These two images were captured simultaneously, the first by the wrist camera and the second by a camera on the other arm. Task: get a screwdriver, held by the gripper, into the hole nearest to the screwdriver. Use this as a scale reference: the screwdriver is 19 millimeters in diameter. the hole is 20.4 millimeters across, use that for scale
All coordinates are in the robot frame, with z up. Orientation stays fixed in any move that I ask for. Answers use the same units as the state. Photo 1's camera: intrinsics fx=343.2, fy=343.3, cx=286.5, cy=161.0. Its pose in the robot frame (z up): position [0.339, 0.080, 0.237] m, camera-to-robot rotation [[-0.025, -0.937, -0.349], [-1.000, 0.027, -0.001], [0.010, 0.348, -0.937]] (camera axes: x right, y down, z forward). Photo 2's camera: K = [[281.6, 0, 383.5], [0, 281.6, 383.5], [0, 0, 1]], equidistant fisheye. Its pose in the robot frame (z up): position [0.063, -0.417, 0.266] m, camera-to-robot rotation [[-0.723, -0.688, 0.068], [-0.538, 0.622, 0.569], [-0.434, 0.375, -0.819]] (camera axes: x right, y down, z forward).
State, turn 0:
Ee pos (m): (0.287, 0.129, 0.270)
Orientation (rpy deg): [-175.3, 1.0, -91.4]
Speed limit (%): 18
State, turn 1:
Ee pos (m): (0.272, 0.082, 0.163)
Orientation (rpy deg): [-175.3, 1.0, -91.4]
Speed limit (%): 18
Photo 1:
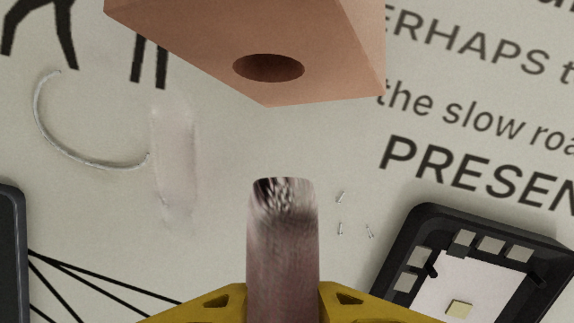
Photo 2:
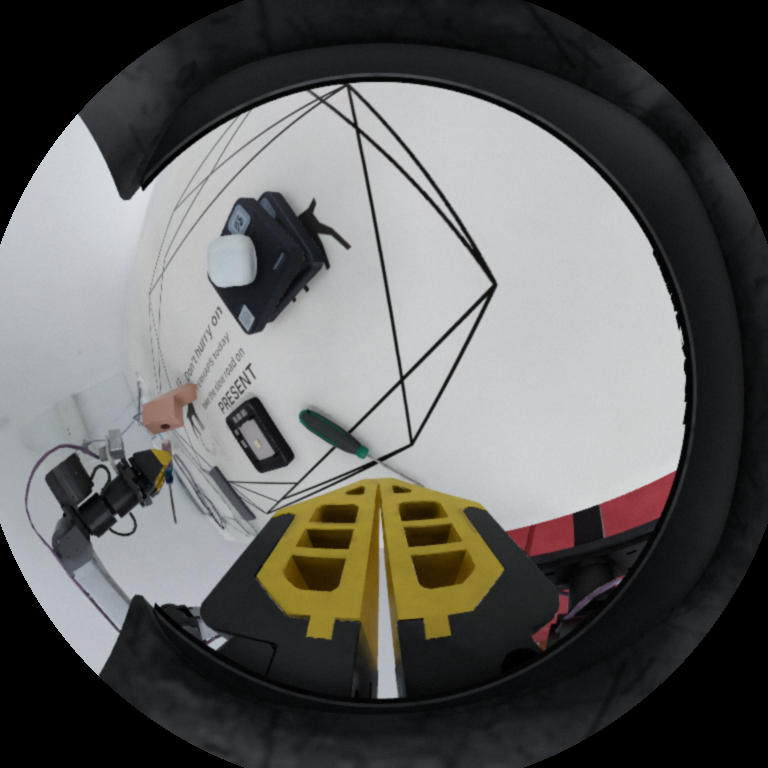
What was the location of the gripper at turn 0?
(0.287, 0.129, 0.270)

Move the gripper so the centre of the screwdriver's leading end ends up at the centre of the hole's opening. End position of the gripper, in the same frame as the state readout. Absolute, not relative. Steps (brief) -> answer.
Now at (0.272, 0.082, 0.163)
Move by (0.027, 0.003, -0.015)
x: 0.272 + 0.027 = 0.299
y: 0.082 + 0.003 = 0.085
z: 0.163 - 0.015 = 0.148
Final answer: (0.299, 0.085, 0.148)

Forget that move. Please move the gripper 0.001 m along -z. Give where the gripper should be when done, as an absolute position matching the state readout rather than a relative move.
(0.272, 0.082, 0.162)
